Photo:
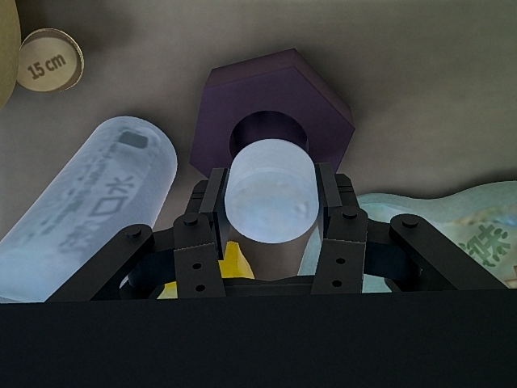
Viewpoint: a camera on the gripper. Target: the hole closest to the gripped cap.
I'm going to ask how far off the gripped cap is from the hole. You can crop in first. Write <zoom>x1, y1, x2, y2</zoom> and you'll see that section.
<zoom>180, 80, 350, 250</zoom>
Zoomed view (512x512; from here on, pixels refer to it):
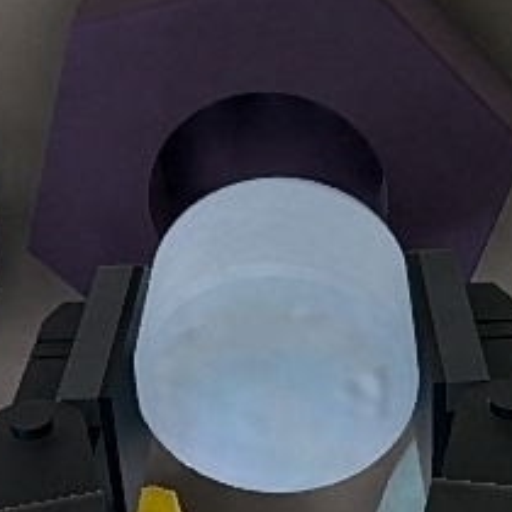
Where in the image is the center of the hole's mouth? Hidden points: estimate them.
(267, 203)
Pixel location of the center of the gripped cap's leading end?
(280, 287)
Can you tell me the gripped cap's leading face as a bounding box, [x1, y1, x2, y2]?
[153, 173, 409, 390]
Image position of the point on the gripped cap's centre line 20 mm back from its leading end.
(275, 369)
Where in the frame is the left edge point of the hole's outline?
(147, 191)
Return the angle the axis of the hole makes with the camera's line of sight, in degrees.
30°
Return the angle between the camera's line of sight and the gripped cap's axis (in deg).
33°
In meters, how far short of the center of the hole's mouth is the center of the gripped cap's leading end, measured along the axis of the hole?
0.0243 m
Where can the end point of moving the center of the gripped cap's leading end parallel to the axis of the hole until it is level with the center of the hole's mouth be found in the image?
(287, 205)
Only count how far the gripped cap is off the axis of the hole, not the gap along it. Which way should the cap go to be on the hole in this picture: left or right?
left
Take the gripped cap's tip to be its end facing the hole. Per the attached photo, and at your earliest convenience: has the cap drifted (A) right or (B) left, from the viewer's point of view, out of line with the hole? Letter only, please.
A
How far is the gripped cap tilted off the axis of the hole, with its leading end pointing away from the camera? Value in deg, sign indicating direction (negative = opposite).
0
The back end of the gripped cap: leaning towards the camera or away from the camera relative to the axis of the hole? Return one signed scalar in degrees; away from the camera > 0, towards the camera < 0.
0
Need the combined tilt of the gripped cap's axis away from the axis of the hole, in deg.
1°
